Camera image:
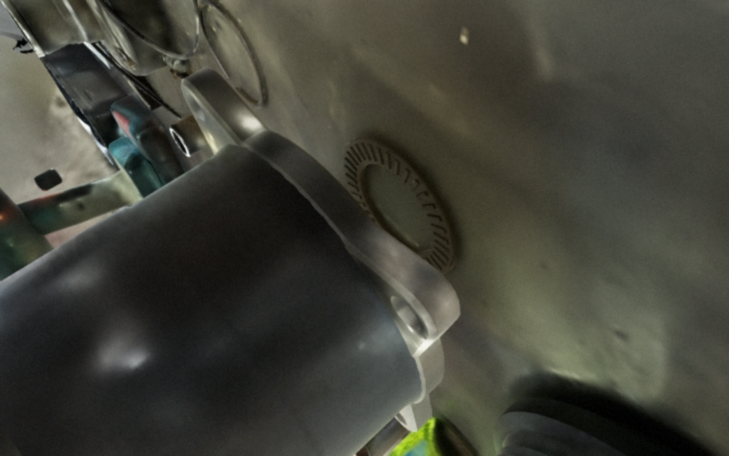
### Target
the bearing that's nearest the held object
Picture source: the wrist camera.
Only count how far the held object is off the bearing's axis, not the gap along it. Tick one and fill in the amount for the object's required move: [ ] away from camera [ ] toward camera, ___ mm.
Toward camera, 3.0 mm
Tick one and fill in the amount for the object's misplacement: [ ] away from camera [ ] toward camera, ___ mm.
Away from camera, 3.0 mm
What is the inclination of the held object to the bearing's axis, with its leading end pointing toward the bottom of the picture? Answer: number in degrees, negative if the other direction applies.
-1
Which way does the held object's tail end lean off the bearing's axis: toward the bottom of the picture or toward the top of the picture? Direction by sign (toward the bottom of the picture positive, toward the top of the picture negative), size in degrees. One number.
1
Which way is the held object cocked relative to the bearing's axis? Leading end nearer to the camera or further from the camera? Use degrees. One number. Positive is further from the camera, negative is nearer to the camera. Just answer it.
0
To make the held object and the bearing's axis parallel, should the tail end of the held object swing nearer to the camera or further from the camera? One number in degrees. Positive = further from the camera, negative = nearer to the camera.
0
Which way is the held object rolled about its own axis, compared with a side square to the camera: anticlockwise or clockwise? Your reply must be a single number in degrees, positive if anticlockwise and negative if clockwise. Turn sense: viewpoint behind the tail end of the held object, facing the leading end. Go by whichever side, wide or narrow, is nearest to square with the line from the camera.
28
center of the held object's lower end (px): (329, 257)
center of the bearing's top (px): (392, 211)
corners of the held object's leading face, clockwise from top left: (200, 54), (470, 291), (432, 420), (265, 242)
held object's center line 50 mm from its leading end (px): (221, 339)
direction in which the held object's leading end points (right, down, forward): [0.75, -0.56, 0.35]
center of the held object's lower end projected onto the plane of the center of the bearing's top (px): (390, 213)
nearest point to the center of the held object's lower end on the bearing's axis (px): (330, 255)
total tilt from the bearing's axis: 1°
